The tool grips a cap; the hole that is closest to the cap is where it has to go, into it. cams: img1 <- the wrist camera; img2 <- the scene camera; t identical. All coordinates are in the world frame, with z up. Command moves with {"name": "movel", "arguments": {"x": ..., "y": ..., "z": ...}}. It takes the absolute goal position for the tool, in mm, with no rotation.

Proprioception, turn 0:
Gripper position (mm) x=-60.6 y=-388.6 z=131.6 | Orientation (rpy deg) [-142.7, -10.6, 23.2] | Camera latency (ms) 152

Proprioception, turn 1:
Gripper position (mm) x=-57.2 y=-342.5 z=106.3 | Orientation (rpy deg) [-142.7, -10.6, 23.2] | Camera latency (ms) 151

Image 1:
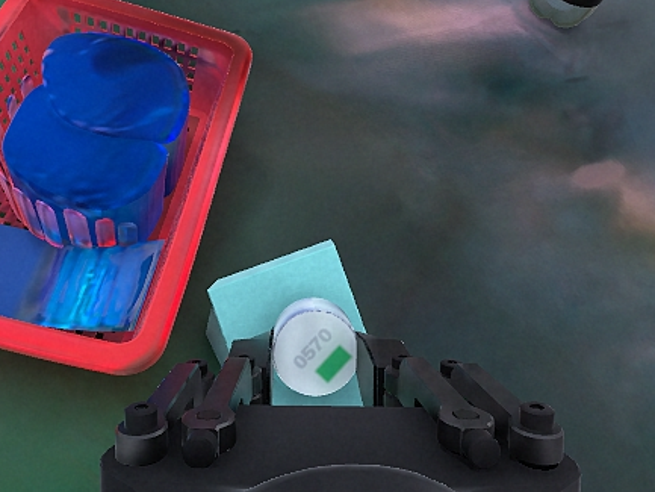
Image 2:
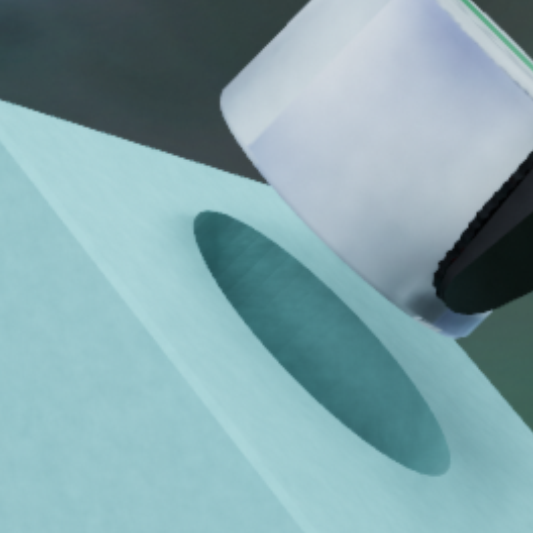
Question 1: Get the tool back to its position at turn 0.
{"name": "movel", "arguments": {"x": -60.6, "y": -388.6, "z": 131.6}}
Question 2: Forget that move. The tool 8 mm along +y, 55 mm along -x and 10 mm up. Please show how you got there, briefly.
Now at x=-57.2 y=-342.5 z=106.3
Move by x=-55.0 y=8.0 z=10.0
x: -57.2 - 55.0 = -112.2
y: -342.5 + 8.0 = -334.5
z: 106.3 + 10.0 = 116.3
=> {"name": "movel", "arguments": {"x": -112.2, "y": -334.5, "z": 116.3}}
